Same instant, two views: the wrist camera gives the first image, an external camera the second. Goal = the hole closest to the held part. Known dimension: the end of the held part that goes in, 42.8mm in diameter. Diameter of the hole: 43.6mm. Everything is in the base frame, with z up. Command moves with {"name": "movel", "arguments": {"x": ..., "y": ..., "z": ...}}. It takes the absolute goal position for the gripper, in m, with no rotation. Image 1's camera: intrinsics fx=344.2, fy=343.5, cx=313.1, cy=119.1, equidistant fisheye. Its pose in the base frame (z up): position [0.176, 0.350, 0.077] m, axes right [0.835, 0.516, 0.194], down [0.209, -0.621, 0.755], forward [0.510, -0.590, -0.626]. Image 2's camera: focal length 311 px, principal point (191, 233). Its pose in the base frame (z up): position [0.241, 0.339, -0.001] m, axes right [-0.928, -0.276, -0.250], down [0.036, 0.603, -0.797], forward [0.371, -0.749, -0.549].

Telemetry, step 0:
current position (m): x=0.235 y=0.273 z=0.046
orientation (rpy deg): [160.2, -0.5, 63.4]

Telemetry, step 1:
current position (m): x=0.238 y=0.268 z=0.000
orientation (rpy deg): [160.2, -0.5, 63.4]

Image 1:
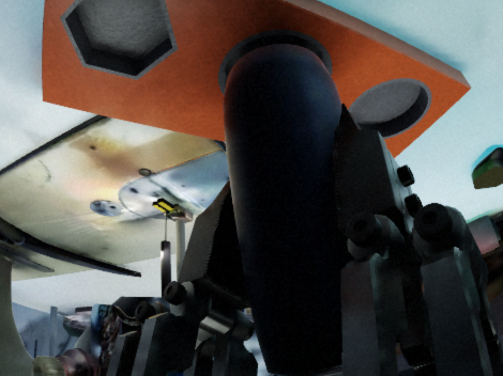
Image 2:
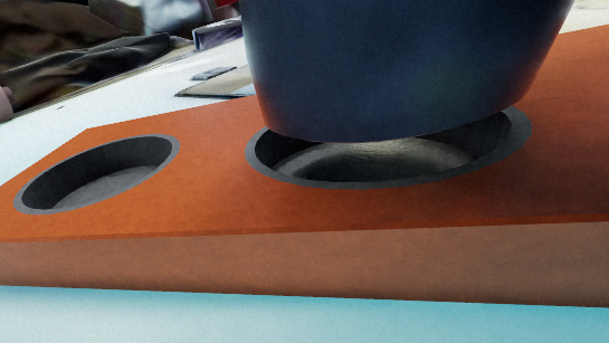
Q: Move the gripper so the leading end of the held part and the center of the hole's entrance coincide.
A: {"name": "movel", "arguments": {"x": 0.239, "y": 0.266, "z": -0.005}}
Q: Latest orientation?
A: [160.2, -0.5, 63.4]
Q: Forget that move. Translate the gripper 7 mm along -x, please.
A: {"name": "movel", "arguments": {"x": 0.231, "y": 0.268, "z": 0.000}}
